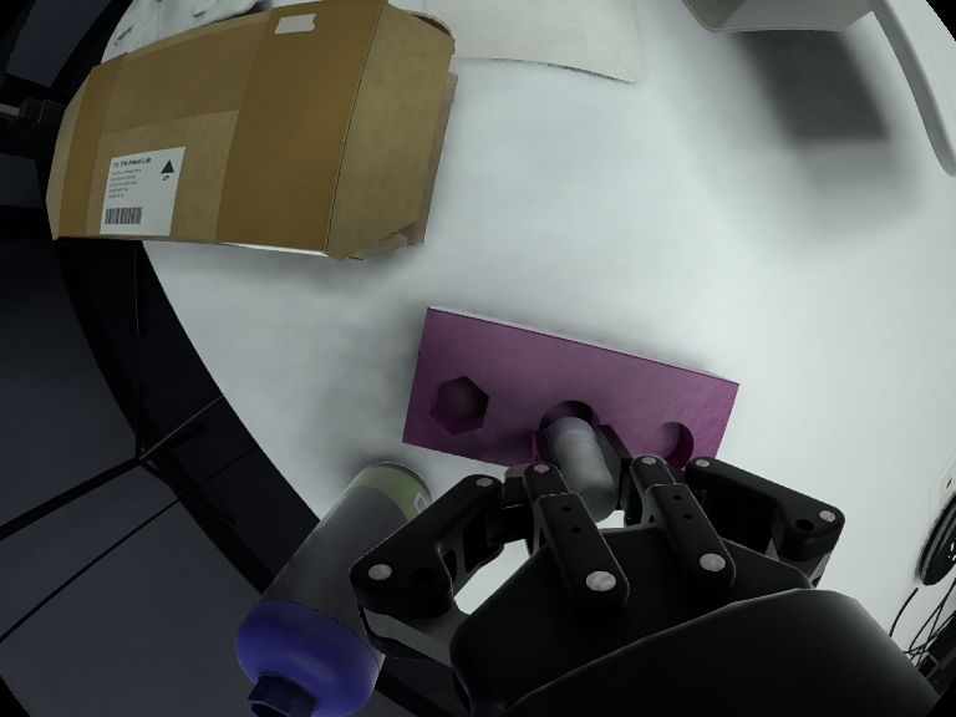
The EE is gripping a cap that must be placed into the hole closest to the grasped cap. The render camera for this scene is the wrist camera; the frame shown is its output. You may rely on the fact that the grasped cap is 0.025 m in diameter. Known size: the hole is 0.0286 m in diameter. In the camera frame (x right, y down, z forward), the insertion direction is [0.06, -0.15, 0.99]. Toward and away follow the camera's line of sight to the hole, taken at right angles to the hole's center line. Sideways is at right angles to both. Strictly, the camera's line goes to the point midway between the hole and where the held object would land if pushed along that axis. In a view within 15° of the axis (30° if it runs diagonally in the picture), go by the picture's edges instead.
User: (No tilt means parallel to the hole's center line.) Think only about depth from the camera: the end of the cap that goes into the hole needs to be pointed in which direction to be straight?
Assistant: Away from the camera
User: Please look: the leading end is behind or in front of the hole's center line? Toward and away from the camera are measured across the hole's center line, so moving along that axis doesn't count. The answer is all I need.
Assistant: behind
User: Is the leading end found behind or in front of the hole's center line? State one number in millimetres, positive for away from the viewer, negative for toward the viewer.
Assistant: 4.2
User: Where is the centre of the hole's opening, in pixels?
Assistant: [570, 430]
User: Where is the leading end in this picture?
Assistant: [567, 442]
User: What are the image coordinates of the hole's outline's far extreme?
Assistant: [581, 456]
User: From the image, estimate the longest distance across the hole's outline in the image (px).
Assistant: 63
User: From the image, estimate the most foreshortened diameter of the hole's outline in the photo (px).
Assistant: 58
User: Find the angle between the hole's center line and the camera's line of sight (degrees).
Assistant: 21
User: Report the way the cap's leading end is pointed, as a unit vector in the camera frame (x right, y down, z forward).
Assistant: [0.03, -0.22, 0.97]
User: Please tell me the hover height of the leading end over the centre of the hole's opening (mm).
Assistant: 1.0
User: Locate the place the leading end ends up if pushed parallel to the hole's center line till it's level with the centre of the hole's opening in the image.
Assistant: [567, 441]
